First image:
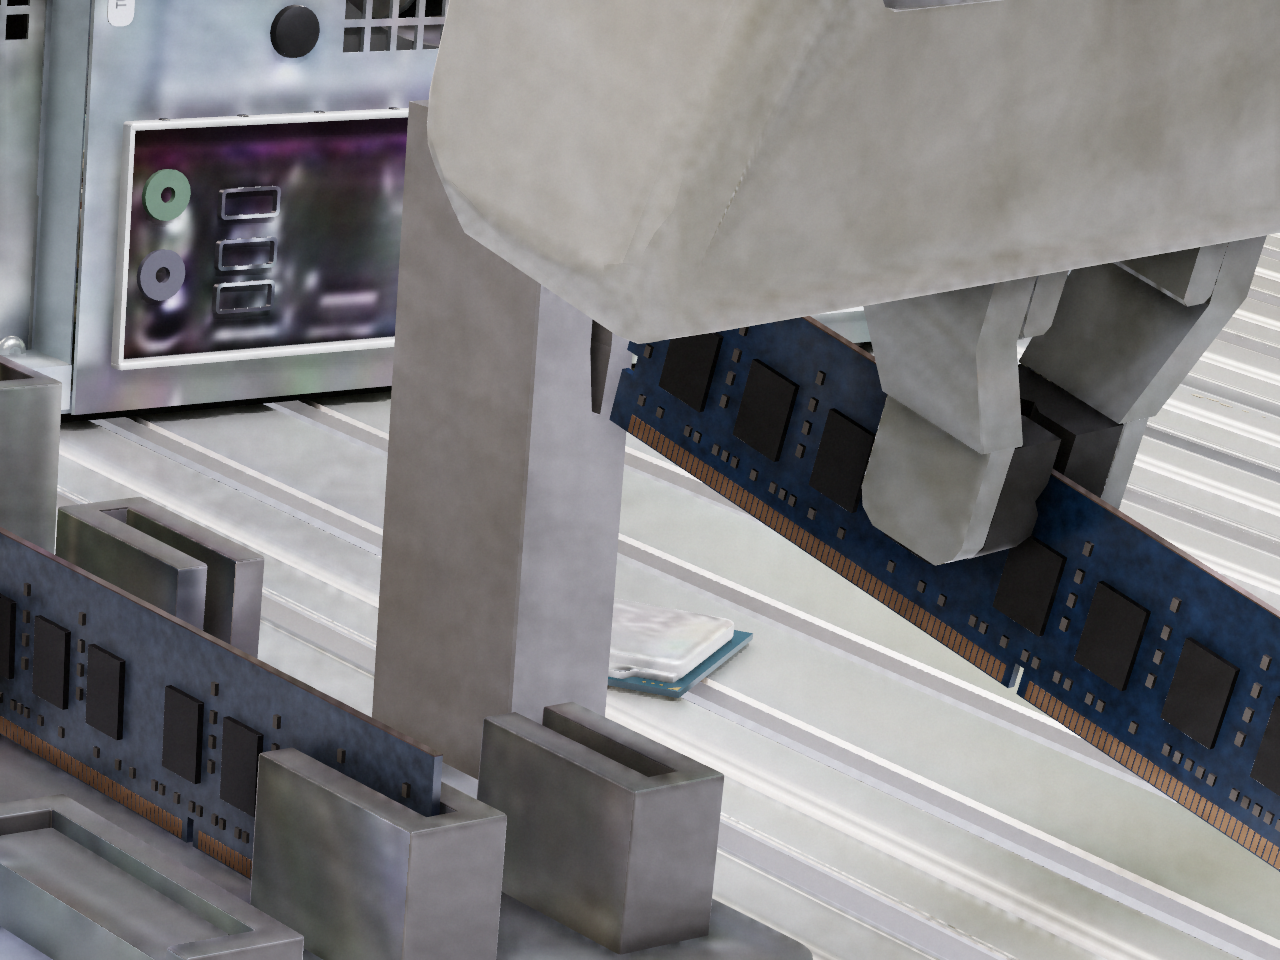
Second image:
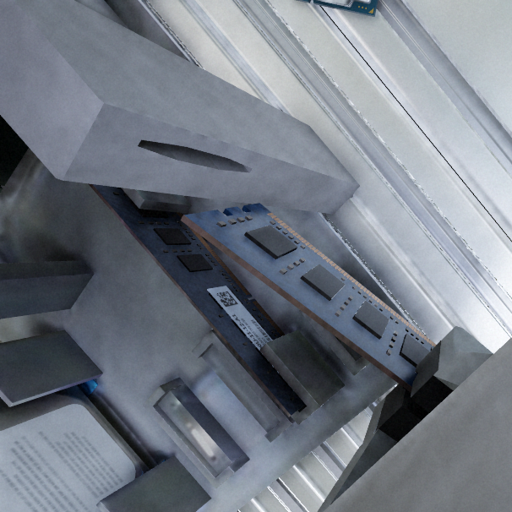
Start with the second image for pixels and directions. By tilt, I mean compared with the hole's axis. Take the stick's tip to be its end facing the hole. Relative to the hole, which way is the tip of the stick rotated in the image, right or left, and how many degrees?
Left, 12 degrees

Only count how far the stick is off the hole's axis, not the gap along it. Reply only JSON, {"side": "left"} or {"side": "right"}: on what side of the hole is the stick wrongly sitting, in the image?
{"side": "left"}

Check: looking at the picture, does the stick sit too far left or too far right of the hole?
Too far left

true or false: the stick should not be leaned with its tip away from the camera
false

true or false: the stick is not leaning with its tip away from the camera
true
